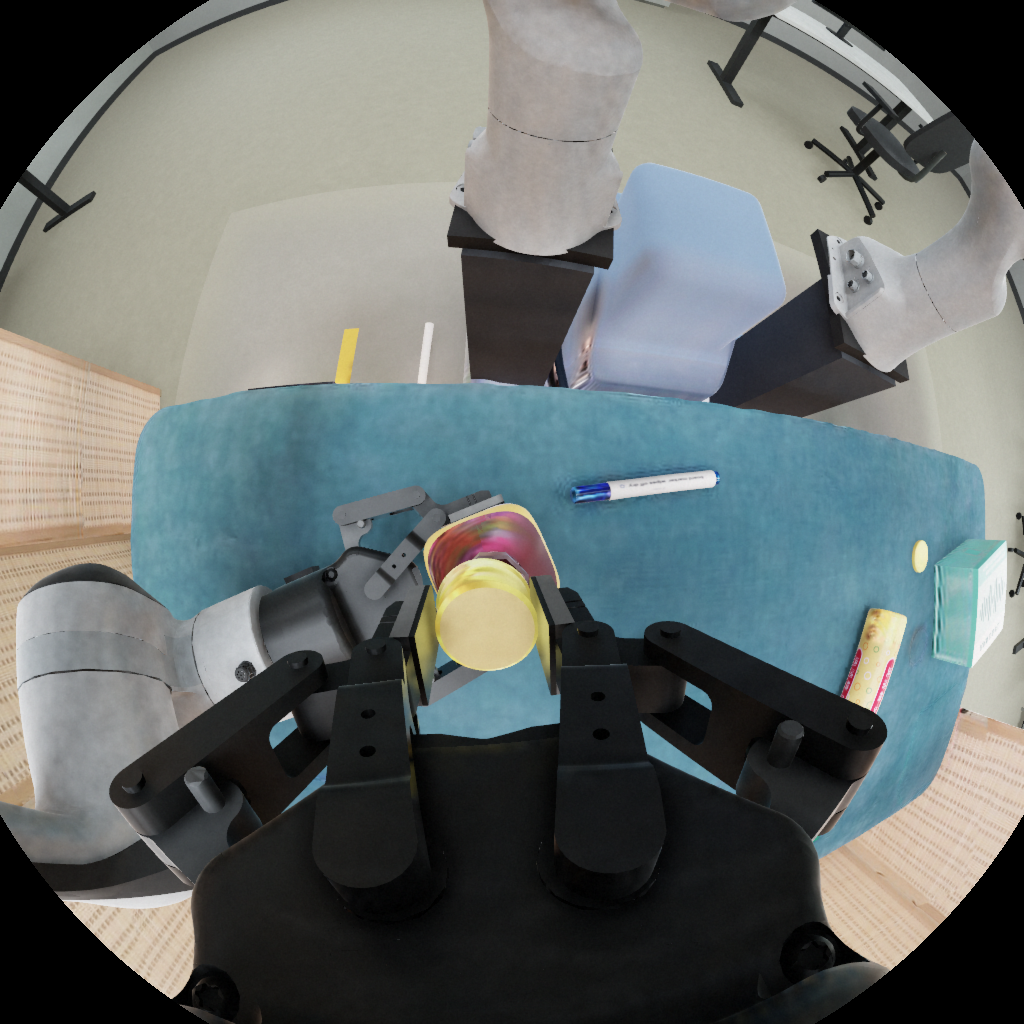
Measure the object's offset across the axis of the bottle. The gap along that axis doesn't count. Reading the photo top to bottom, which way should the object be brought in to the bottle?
Toward the top
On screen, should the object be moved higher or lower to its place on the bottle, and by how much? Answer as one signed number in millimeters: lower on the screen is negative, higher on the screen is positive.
+3.2 mm
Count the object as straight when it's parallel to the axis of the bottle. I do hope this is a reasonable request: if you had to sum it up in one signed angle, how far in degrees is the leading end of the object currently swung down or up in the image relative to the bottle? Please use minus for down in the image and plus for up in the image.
+10.8°
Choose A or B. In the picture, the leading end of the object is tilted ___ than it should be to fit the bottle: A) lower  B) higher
B
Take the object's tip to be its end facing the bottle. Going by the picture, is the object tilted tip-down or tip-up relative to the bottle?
tip-up
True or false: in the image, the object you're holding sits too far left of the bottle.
True
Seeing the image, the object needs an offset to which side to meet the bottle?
The right
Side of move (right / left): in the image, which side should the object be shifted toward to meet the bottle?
Right
